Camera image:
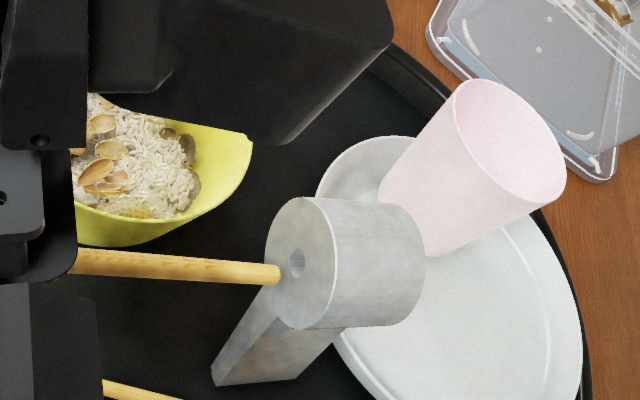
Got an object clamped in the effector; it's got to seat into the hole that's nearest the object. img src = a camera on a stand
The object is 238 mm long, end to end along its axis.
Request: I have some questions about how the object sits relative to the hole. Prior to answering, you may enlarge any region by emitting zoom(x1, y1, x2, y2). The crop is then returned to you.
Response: zoom(190, 230, 320, 360)
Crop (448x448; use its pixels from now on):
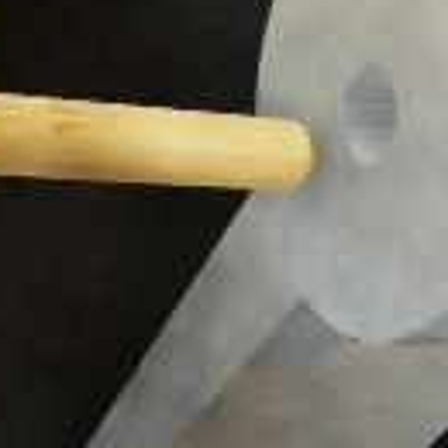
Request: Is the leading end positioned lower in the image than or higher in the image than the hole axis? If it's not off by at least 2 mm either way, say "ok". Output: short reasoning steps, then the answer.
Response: Leading end at [297, 156], hole at [369, 114]
Gap along the axis ≈ 10.4 mm
Pushed straight in, it lands at [382, 156]
Its miss has a component of 41.8 px down in the image
Scale that way ≈ 9.48 px/mm
Offset = 41.8 / 9.48 = 4.4 mm
Answer: lower
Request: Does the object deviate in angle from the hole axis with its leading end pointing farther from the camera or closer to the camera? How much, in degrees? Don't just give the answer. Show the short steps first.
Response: Leading end at [297, 156]
20 mm back along its center line: [132, 143]
If it were straight, that would be at [123, 156]
The difference has a component of 8.0 px closer to the camera
At about 4.72 px/mm, that's 8.0 / 4.72 = 1.7 mm
Its rear end leans asin(1.7 / 20) = 5° that way, so its leading end points farther from the camera
Answer: 5° farther
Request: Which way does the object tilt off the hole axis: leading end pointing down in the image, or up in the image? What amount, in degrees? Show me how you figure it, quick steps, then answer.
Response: Leading end at [297, 156]
20 mm back along its center line: [132, 143]
If it were straight, that would be at [123, 156]
The difference has a component of 13.0 px up in the image
At about 10.2 px/mm, that's 13.0 / 10.2 = 1.3 mm
Its rear end leans asin(1.3 / 20) = 4° that way, so its leading end points down in the image
Answer: 4° down
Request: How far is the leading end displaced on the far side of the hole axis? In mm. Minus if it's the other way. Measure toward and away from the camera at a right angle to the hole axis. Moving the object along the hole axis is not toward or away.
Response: -2.5
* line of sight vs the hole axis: 57°
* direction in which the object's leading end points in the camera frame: [0.77, 0.12, 0.62]
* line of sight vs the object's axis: 54°
